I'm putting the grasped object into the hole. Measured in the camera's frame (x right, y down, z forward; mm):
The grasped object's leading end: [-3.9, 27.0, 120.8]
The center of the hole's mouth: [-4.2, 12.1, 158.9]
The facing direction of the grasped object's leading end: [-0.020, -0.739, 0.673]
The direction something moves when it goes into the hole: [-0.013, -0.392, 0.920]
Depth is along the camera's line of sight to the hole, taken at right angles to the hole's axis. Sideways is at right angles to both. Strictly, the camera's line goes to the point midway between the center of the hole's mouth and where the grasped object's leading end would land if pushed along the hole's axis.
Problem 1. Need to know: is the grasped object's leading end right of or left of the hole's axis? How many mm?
0.2 mm left
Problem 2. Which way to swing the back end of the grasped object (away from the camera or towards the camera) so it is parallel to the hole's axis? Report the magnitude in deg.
25° towards
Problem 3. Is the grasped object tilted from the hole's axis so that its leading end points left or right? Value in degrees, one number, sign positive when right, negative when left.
-1
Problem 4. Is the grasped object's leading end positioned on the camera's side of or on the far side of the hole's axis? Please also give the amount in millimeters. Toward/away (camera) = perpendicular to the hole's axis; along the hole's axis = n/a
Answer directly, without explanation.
1.2 mm to the camera's side
